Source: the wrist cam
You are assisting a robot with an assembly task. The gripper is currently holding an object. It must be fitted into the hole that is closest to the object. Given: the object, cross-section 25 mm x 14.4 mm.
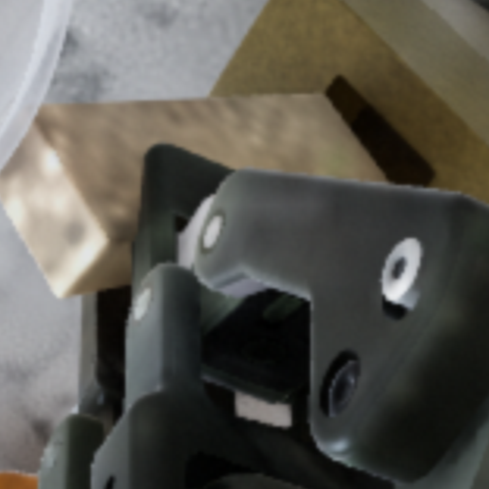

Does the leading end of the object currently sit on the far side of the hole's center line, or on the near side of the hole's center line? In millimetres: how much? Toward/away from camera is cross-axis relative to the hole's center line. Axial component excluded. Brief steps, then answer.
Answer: Leading end at (338, 168), hole at (361, 155)
Gap along the axis ≈ 4.7 mm
Pushed straight in, it lands at (352, 166)
Its miss has a component of 10.0 px to the far side
Scale that way ≈ 4.49 px/mm
Offset = 10.0 / 4.49 = 2.2 mm
Answer: Far side, 2.2 mm
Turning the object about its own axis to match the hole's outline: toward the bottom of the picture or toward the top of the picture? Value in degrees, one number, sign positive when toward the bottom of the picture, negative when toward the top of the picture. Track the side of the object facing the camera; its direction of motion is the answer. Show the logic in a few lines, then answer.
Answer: Across its leading end, its midline runs from (301, 117) to (376, 221)
Matched to the hole, that would run from (296, 123) to (382, 215)
So it's rolled about 8° toward the bottom of the picture
Answer: -8
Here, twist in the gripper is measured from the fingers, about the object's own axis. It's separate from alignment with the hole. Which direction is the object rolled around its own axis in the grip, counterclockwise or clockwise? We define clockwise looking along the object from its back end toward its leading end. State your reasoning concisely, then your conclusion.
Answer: Across its leading end, its midline runs from (301, 117) to (376, 221)
Square in the fingers, that would run from (295, 124) to (383, 214)
So it's rolled about 9° clockwise
Answer: Clockwise
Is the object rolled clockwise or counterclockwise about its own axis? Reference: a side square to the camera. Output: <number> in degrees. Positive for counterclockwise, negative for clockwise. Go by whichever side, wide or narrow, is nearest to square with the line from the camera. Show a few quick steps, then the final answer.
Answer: Across its leading end, its midline runs from (301, 117) to (376, 221)
Square to the camera, that would run from (330, 100) to (345, 235)
So it's rolled about 34° counterclockwise
Answer: 34
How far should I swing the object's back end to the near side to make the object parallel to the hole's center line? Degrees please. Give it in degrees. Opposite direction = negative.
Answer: 0
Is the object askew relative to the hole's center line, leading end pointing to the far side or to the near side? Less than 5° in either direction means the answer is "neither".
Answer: neither
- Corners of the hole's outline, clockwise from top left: (338, 72), (437, 172), (384, 241), (291, 140)
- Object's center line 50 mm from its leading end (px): (153, 188)
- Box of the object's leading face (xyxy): [278, 91, 402, 245]
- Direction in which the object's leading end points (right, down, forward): [0.65, -0.06, 0.76]
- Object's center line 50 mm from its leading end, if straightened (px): (154, 188)
